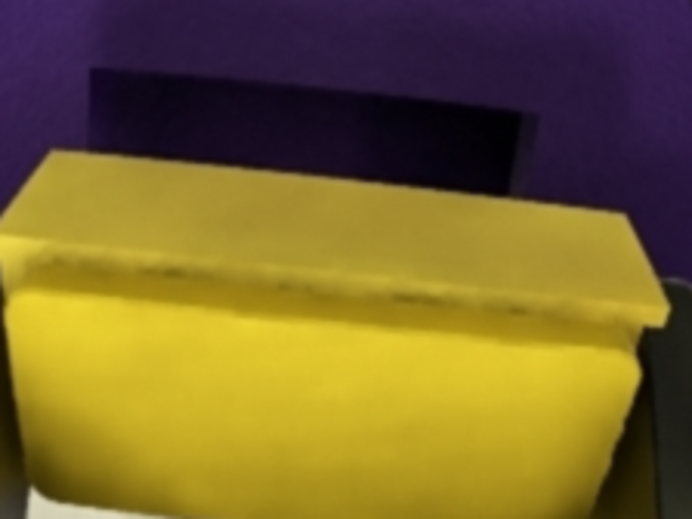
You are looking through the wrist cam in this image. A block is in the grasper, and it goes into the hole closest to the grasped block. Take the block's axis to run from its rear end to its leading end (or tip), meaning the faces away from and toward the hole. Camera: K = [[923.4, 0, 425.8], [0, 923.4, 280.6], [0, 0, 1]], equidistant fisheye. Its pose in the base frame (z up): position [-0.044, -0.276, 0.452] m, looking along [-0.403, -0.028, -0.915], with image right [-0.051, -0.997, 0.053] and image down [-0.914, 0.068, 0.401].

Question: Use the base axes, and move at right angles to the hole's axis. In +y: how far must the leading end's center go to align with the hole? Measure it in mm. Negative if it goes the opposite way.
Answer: +5.1
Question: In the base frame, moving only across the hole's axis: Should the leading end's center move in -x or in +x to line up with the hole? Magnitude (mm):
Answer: 1.2 mm +x
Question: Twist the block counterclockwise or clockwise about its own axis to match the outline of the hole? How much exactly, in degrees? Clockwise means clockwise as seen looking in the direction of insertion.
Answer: 1 degree counterclockwise
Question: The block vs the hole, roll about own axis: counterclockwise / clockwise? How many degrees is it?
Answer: 1 degree clockwise
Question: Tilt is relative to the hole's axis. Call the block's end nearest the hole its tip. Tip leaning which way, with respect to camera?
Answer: Toward the camera.
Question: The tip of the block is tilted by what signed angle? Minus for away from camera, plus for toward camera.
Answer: +8°
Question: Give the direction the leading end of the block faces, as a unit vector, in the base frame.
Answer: [0.13, -0.02, -0.99]
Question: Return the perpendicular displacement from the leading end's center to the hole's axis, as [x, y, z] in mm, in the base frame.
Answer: [1.2, 5.1, 0.0]
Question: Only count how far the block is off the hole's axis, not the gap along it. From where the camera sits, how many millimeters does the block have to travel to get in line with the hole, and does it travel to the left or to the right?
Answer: 5.2 mm, to the left
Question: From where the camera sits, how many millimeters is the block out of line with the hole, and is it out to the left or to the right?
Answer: 5.2 mm, to the right
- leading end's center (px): [325, 303]
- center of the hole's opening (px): [302, 200]
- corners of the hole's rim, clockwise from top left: [89, 67], [540, 113], [502, 325], [87, 283]
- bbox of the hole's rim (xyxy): [87, 67, 540, 325]
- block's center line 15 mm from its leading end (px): [317, 382]
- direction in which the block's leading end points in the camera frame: [-0.04, -0.52, 0.85]
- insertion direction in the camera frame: [-0.05, -0.40, 0.91]
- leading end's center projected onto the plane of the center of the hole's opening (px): [336, 204]
